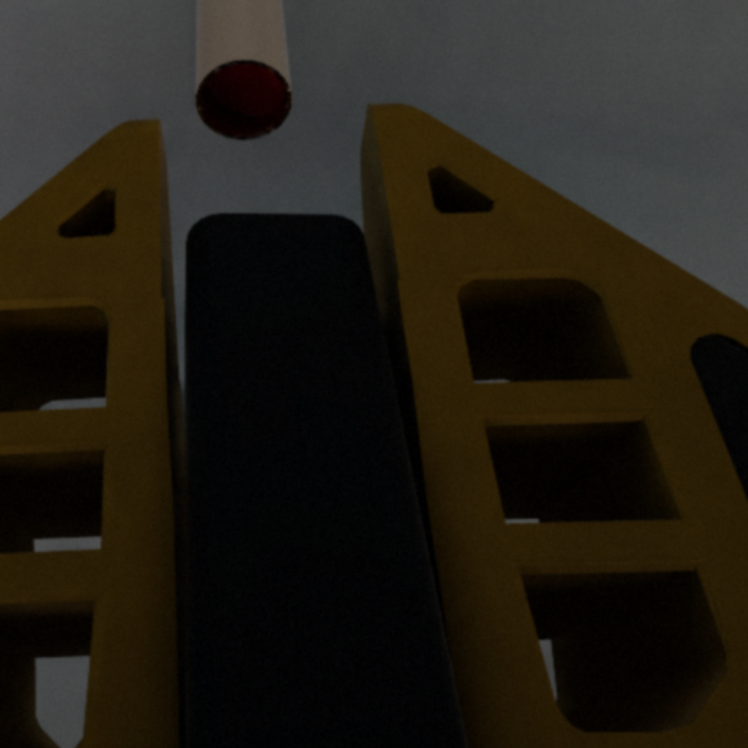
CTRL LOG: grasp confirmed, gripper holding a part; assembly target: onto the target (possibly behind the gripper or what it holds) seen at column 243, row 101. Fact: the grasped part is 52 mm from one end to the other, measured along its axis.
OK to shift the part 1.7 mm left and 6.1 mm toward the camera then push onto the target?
No. Swing the part's rear end 2 degrees away from the camera, pivoting on its leading end. Then make that move, and slide it straight on.
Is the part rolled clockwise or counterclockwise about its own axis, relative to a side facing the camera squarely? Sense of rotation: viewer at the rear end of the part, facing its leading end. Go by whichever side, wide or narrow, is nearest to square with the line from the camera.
clockwise
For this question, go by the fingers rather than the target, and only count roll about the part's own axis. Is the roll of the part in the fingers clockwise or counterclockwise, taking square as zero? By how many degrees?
clockwise, 4 degrees
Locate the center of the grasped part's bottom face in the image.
[273, 285]
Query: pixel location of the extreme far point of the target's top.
[246, 141]
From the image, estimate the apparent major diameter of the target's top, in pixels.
98 px
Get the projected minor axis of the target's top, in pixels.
82 px
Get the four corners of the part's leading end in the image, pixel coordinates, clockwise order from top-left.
[186, 212], [367, 214], [354, 353], [184, 351]
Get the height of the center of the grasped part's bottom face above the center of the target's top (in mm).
19.4 mm
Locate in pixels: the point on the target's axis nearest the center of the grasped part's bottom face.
[249, 230]
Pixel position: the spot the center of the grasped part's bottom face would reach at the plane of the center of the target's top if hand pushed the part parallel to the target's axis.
[264, 152]
